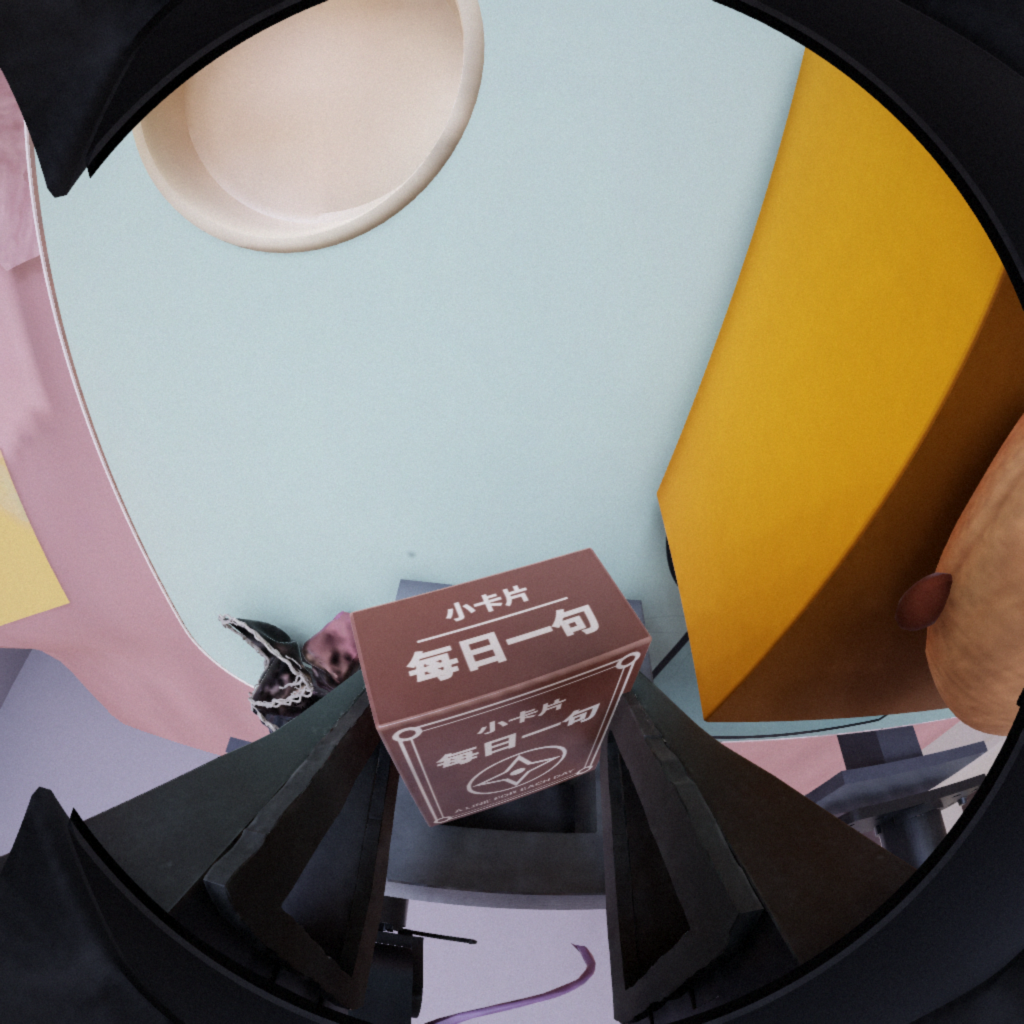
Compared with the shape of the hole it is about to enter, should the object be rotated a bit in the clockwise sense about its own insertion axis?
Yes
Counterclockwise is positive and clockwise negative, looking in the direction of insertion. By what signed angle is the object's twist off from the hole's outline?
+23.8°
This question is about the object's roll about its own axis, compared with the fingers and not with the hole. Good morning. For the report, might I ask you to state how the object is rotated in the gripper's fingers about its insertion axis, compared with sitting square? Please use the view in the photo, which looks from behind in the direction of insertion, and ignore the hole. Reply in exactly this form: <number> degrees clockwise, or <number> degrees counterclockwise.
23.2 degrees counterclockwise
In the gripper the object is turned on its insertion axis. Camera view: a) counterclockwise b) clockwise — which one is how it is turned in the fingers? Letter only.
a
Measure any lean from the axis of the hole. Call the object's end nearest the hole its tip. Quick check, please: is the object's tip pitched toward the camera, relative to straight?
No
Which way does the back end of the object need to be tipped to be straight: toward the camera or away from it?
The back end needs to be tipped away from the camera.
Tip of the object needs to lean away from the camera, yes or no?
No
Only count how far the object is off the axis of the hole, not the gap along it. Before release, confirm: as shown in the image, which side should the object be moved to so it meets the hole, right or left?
Right
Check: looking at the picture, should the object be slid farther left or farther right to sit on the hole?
Farther right
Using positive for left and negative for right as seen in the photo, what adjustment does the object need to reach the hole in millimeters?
-5.1 mm
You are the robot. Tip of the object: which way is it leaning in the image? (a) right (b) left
a
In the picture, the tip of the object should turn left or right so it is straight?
left
